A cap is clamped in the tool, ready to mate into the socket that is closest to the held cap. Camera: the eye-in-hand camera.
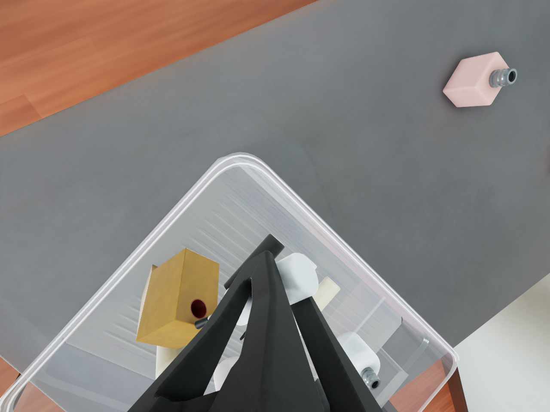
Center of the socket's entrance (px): [198, 308]
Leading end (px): [197, 324]
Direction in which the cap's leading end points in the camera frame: [-0.74, 0.49, 0.46]
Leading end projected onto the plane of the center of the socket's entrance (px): [195, 326]
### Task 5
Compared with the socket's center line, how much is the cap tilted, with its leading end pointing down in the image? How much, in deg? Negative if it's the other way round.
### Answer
0
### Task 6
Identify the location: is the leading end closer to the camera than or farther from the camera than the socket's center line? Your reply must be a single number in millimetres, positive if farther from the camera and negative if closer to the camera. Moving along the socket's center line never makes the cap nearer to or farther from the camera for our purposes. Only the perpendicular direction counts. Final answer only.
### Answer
-6.3
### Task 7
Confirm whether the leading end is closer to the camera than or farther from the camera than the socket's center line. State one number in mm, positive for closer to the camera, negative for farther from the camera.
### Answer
+6.3
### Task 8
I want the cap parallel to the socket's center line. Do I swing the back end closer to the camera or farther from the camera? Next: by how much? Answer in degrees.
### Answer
Farther, 2 degrees
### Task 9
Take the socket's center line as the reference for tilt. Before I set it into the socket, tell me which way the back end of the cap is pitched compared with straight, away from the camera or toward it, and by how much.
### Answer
Toward the camera by 2°
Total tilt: 2 degrees
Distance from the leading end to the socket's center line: 9.7 mm
